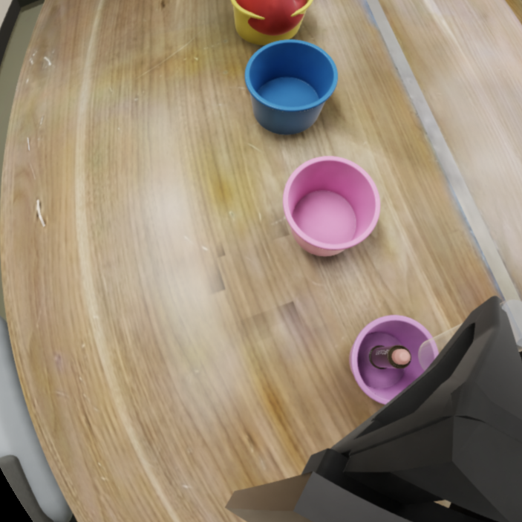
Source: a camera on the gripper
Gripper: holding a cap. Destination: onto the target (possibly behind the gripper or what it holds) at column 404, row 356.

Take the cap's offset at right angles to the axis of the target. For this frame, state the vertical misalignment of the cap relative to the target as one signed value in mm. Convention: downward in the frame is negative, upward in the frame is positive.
-1 mm
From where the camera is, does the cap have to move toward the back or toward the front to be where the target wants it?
back
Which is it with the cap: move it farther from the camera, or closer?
Move it farther from the camera, 3 mm.
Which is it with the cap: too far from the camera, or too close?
Too close to the camera, 3 mm.
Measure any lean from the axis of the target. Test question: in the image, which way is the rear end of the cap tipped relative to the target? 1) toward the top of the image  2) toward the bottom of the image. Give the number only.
1
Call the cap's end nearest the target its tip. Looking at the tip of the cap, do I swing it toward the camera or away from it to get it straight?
Away
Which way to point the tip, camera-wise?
Away from the camera.
